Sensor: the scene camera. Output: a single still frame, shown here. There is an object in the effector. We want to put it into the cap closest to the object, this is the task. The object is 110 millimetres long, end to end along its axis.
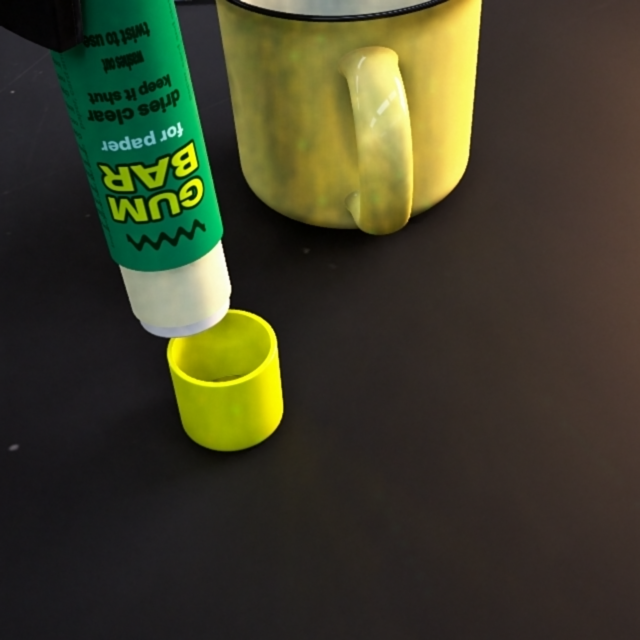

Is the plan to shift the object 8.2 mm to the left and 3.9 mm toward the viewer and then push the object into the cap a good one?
Not yet. That move goes the wrong way. Tilt the object's back end 3 degrees to the right and 7 degrees toward the viewer, pivoting on its lower end. Shift the object 8.2 mm to the right and 3.9 mm toward the viewer. Then push it straight in.
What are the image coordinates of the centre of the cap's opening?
(221, 346)
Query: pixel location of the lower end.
(185, 311)
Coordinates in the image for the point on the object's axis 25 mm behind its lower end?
(165, 234)
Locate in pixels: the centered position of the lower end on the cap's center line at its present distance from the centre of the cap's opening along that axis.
(216, 315)
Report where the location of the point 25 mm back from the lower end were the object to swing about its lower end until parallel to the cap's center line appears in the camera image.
(171, 239)
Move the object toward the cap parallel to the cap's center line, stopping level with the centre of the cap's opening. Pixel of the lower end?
(190, 342)
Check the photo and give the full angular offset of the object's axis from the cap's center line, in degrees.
7
